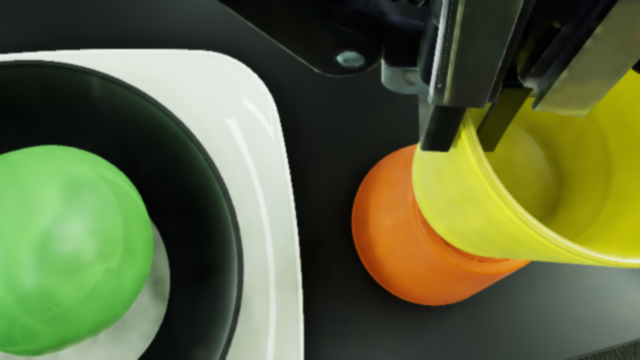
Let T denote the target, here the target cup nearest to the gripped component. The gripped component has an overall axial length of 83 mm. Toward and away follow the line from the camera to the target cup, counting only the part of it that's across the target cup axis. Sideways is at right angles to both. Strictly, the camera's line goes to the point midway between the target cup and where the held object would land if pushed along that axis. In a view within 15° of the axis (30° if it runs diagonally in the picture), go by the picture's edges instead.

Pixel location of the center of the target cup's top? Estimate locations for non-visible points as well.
[487, 199]
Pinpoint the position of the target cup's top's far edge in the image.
[550, 168]
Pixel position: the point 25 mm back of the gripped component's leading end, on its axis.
[516, 161]
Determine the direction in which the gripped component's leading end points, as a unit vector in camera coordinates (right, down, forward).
[-0.14, 0.22, 0.96]
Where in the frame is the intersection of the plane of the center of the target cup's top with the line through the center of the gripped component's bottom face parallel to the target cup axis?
[477, 184]
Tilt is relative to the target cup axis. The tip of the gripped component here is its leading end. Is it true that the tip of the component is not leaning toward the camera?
No
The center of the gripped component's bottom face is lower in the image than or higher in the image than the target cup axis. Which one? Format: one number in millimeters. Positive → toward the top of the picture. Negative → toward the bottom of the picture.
6.4
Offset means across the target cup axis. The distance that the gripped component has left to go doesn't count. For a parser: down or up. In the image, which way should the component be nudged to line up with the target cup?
down
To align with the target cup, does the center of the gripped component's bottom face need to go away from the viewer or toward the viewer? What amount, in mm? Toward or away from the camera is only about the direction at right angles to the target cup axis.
1.0 mm away
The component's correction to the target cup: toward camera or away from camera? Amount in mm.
Away from camera, 1.0 mm.
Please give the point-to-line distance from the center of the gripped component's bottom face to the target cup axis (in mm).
6.4
